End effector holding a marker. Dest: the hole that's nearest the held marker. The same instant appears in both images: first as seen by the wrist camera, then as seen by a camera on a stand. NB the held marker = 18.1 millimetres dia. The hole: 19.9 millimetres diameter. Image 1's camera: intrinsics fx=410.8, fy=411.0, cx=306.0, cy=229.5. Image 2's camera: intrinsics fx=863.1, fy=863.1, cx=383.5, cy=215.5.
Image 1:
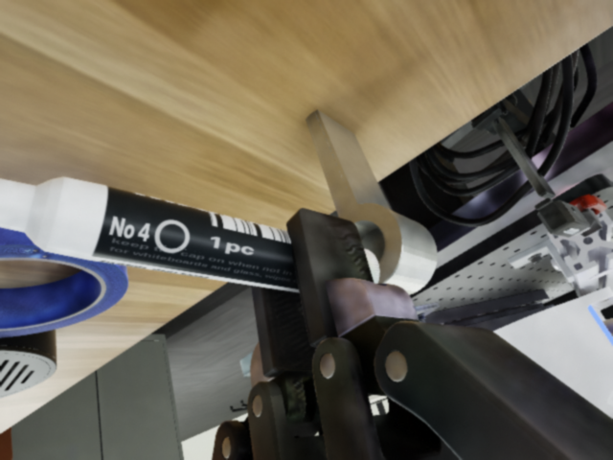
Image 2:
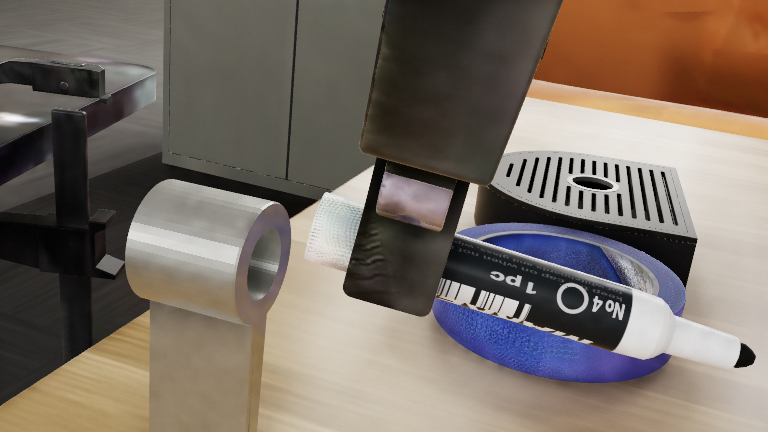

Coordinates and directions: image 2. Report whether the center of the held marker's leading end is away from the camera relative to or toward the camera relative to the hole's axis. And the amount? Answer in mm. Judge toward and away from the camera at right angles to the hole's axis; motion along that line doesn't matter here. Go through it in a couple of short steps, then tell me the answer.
Image 2: leading end at [315, 225], hole at [264, 264]
Image 1: leading end at [360, 275], hole at [361, 246]
Let g be the gap along the axis, d the offset away from image 2's camera, and s the offset downward in image 2
s ≈ -12.9 mm
In image 2 it looks 10.0 mm out along the axis: 0.92 g + 0.39 d + 0.01 s = 10.0
In image 1 it looks -2.4 mm out along the axis: 0.54 g + 0.8 d + 0.26 s = -2.4
Solving: g = 14.7 mm, d = -8.7 mm
Answer: Toward, 8.7 mm

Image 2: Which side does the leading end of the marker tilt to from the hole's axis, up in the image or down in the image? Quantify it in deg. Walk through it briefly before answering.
Leading end at [315, 225]
50 mm back along its center line: [502, 283]
If it were straight, that would be at [506, 269]
The difference has a component of 13.3 px down in the image
At about 4.05 px/mm, that's 13.3 / 4.05 = 3.3 mm
Its rear end leans asin(3.3 / 50) = 4° that way, so its leading end points up in the image
Answer: Up, 4 deg

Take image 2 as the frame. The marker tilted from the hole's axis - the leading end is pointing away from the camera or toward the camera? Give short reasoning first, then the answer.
If it were straight, the marker would be seen about 70° from end-on
It's seen about 85° from end-on
Its rear end leans 85 - 70 = 15° away from the camera, so its leading end points toward the camera
Answer: Toward

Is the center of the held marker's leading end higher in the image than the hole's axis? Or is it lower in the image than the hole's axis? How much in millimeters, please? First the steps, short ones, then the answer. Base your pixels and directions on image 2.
Leading end at [315, 225], hole at [264, 264]
Gap along the axis ≈ 14.6 mm
Pushed straight in, it lands at [263, 213]
Its miss has a component of 48.7 px up in the image
Scale that way ≈ 3.79 px/mm
Offset = 48.7 / 3.79 = 12.8 mm
Answer: Higher, 12.8 mm
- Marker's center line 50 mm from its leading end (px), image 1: [223, 248]
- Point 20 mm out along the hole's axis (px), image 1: [331, 237]
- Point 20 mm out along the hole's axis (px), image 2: [333, 281]
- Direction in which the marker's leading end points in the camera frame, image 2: [-0.96, -0.29, 0.02]
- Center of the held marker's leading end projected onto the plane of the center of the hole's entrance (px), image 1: [381, 279]
